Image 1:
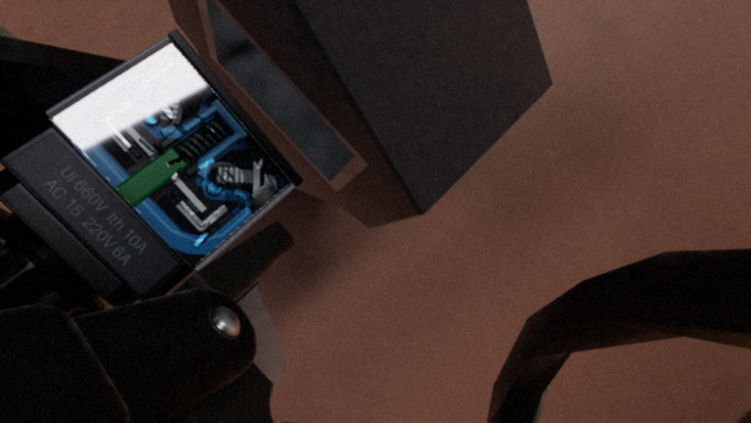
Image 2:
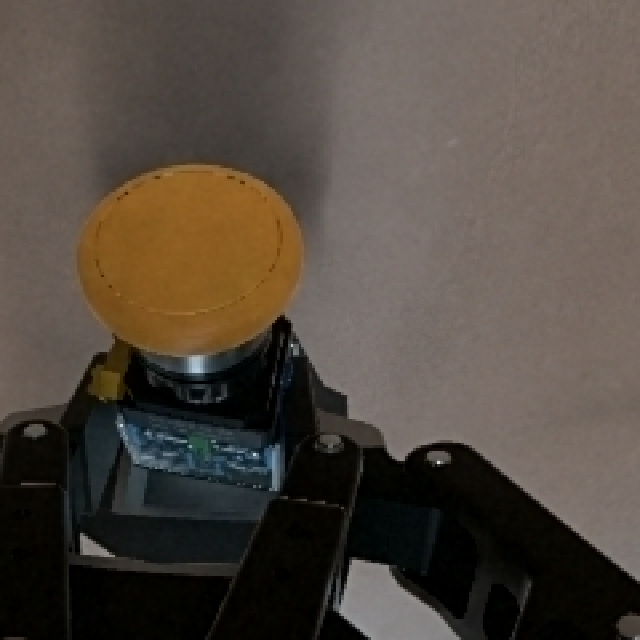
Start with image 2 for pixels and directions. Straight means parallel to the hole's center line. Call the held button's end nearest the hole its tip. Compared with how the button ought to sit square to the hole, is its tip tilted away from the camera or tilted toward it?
Away from the camera
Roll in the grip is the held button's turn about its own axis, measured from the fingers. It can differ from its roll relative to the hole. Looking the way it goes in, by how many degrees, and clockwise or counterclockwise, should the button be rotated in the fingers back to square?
It should be rotated 10° counterclockwise back to square.
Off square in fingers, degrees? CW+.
+10°
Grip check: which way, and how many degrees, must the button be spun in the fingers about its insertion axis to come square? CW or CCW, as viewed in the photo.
CCW 10°
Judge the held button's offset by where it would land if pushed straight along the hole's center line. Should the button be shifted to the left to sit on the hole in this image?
Yes
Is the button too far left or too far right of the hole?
right
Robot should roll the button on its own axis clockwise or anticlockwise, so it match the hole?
anticlockwise
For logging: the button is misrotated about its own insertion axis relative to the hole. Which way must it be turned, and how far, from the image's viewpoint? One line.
counterclockwise 9 degrees
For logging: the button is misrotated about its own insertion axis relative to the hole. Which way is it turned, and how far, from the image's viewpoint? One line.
clockwise 9 degrees
